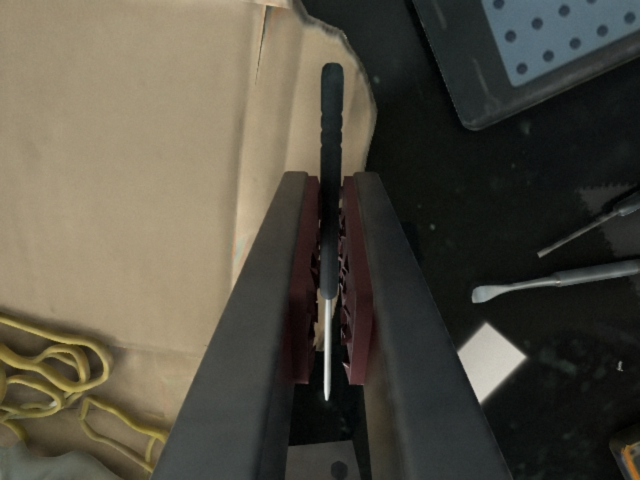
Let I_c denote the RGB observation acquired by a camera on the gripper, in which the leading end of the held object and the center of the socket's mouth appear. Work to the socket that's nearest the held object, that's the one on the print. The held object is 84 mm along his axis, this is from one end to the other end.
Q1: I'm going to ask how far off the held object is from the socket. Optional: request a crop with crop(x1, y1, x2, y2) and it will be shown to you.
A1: crop(200, 250, 430, 480)
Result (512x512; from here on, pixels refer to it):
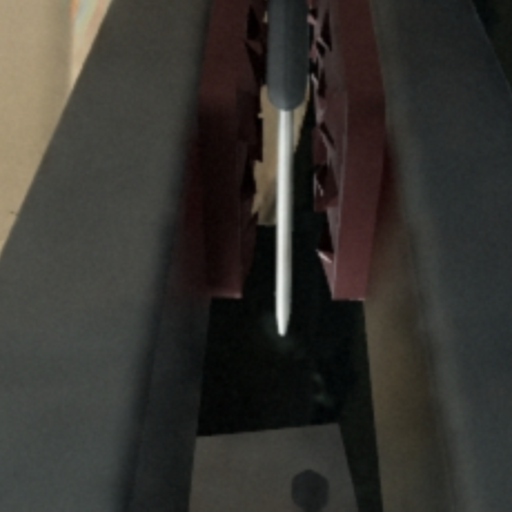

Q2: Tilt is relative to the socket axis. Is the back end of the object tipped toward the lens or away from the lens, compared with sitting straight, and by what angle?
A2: Away from the lens, 6°

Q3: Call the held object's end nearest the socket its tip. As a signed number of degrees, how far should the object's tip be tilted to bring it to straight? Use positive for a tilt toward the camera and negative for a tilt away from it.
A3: -6°

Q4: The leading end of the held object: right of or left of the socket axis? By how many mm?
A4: 5.8 mm left

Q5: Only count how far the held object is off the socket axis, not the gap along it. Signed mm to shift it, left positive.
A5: -5.8 mm

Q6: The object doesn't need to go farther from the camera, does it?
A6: No, it doesn't.

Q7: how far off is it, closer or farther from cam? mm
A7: farther, 3.5 mm

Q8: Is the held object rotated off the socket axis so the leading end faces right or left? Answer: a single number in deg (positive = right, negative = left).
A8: 4

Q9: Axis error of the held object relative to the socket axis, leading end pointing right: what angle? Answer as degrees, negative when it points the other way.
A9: 4
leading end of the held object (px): [282, 332]
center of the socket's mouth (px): [310, 490]
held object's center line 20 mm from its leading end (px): [284, 195]
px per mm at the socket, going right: 7.5
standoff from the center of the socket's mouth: 24.8 mm
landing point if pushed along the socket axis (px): [271, 456]
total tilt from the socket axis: 7°
